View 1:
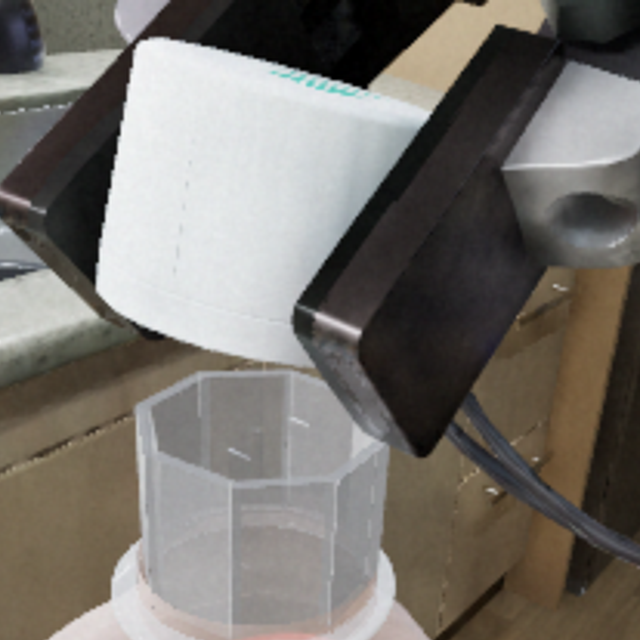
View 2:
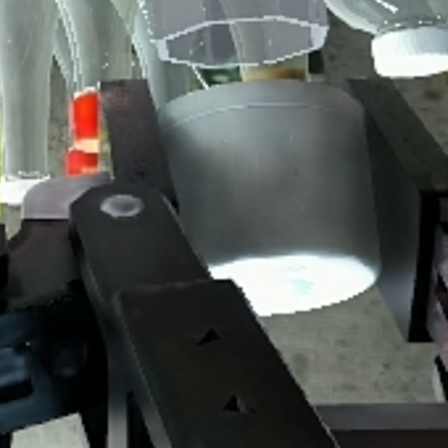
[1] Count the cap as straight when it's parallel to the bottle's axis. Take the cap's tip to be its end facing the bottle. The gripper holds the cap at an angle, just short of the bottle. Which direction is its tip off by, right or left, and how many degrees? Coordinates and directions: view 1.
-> Left, 7 degrees
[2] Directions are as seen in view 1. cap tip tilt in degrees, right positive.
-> -7
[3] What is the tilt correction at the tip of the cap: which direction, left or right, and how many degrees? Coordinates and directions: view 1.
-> Right, 7°
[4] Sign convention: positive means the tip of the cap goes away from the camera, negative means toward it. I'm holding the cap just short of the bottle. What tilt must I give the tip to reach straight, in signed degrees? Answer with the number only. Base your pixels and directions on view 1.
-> 9
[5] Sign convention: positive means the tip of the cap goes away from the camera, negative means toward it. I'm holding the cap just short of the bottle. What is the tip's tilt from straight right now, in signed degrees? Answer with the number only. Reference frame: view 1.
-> -9
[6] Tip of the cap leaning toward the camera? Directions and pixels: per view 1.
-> Yes
